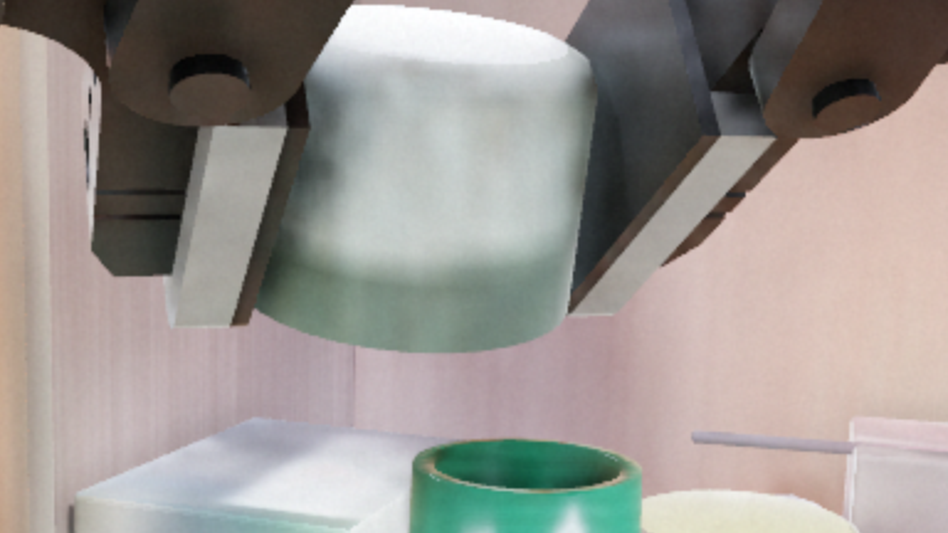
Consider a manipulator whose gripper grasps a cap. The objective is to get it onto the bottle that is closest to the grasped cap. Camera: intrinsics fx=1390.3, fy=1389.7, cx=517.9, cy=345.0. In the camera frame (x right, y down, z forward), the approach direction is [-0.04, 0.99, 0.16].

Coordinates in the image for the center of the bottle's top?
[527, 464]
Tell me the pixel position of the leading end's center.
[404, 287]
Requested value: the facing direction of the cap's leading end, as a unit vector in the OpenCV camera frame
[-0.12, 0.92, 0.38]
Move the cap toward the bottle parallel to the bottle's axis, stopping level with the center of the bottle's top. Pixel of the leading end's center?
[400, 457]
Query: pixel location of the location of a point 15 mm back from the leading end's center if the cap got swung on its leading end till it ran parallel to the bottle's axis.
[408, 126]
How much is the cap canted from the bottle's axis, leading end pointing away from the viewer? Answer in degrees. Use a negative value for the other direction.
+13
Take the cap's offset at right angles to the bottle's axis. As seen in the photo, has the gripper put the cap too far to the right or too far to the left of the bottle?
It has put it too far to the left.
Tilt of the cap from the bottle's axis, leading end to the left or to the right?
Left
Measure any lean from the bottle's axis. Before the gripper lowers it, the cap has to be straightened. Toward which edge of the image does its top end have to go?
Left
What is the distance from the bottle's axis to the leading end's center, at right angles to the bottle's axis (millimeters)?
12.3 mm
